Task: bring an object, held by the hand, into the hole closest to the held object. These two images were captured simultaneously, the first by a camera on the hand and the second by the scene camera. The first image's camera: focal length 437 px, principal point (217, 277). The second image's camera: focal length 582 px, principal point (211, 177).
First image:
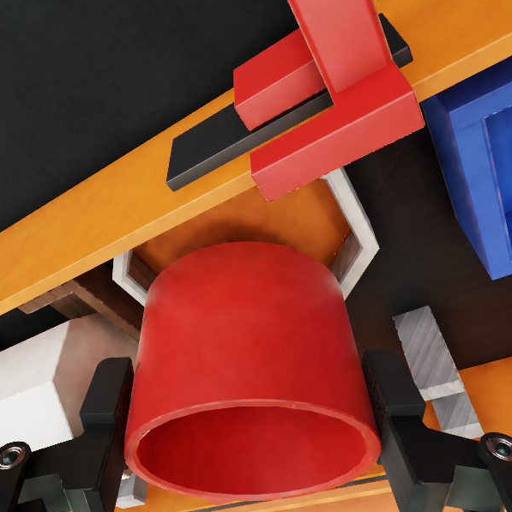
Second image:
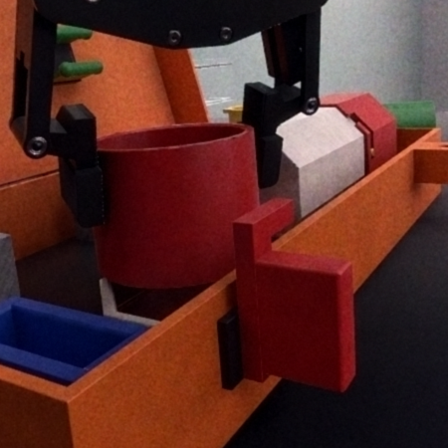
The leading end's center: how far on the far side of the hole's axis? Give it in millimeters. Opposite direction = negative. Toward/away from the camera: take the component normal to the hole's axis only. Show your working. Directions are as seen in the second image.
The second image: leading end at (181, 256), hole at (205, 278)
The first image: leading end at (243, 313), hole at (240, 264)
Let g be the gap along the axis, d the offset away from the second image's camera, and s the offset to the right in the second image
s ≈ -7.5 mm
In the second image it looks 8.2 mm out along the axis: 0.93 g + 0.37 d + 0.01 s = 8.2
In the first image it looks 0.4 mm across the axis (right is positive): -0.43 d - 0.9 s = 0.4
Solving: g = 3.0 mm, d = 14.8 mm
Final answer: +14.8
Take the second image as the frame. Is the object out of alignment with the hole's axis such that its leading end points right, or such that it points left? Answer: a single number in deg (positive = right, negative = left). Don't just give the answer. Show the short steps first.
Leading end at (181, 256)
30 mm back along its center line: (171, 170)
If it were straight, that would be at (172, 170)
The difference has a component of 1.0 px left
At about 3.02 px/mm, that's 1.0 / 3.02 = 0.3 mm
Its rear end leans asin(0.3 / 30) = 1° that way, so its leading end points right
Final answer: +1
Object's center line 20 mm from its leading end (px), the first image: (246, 374)
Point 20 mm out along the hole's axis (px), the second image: (200, 218)
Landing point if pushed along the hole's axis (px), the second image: (181, 264)
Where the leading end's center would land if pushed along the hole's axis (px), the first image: (243, 304)
